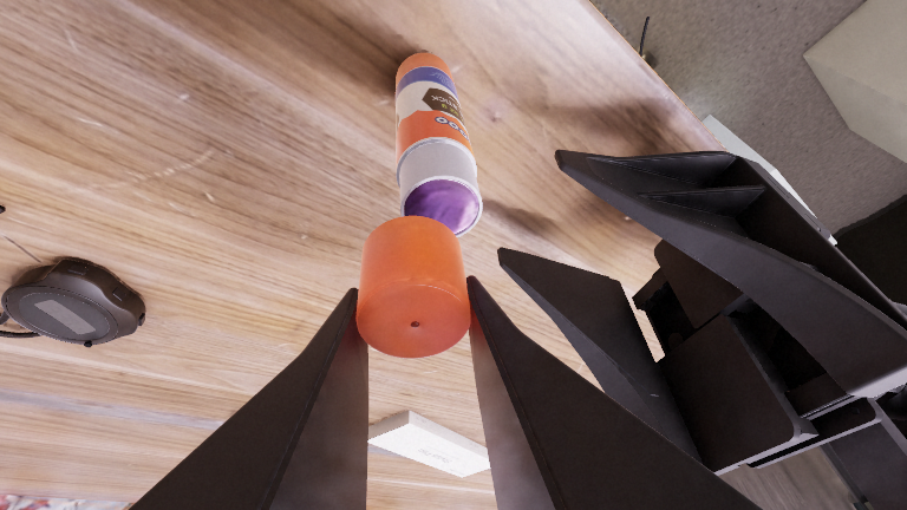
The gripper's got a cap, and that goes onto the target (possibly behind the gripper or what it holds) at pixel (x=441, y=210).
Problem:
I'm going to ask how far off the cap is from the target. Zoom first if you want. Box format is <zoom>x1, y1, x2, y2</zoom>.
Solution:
<zoom>250, 140, 540, 430</zoom>
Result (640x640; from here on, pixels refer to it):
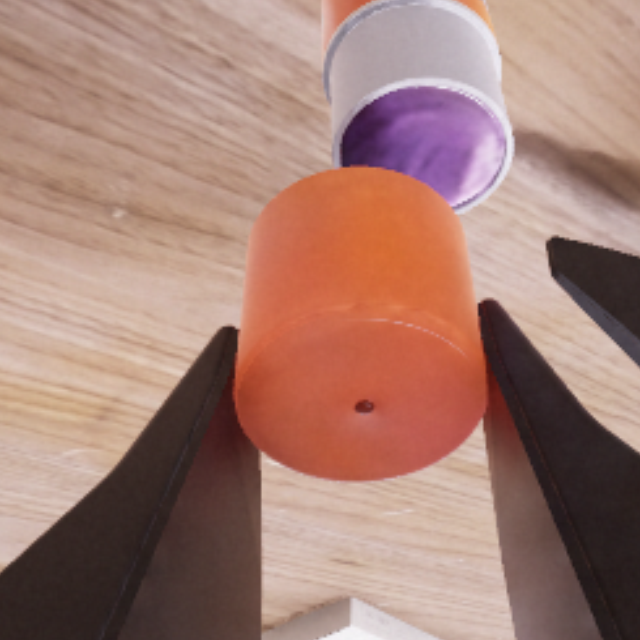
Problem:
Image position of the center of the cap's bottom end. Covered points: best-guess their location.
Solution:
(358, 258)
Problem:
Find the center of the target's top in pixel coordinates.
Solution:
(423, 155)
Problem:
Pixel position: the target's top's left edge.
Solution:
(331, 163)
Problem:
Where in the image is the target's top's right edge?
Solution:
(514, 148)
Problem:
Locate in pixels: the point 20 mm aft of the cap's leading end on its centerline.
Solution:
(363, 374)
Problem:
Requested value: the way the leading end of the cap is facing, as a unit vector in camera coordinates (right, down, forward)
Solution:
[-0.10, -0.62, 0.78]
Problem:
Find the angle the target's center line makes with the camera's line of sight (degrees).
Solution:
39°
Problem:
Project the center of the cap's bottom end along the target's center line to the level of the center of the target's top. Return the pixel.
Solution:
(354, 178)
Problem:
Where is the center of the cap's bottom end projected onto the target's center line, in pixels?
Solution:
(434, 234)
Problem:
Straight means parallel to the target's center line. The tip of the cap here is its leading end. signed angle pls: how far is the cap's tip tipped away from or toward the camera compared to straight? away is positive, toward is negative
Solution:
+6°
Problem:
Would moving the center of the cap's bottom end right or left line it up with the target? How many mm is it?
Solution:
right, 9.5 mm
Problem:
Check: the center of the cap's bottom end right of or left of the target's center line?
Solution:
left
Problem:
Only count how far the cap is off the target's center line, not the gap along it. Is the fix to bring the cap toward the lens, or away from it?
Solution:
Toward the lens, 2.8 mm.
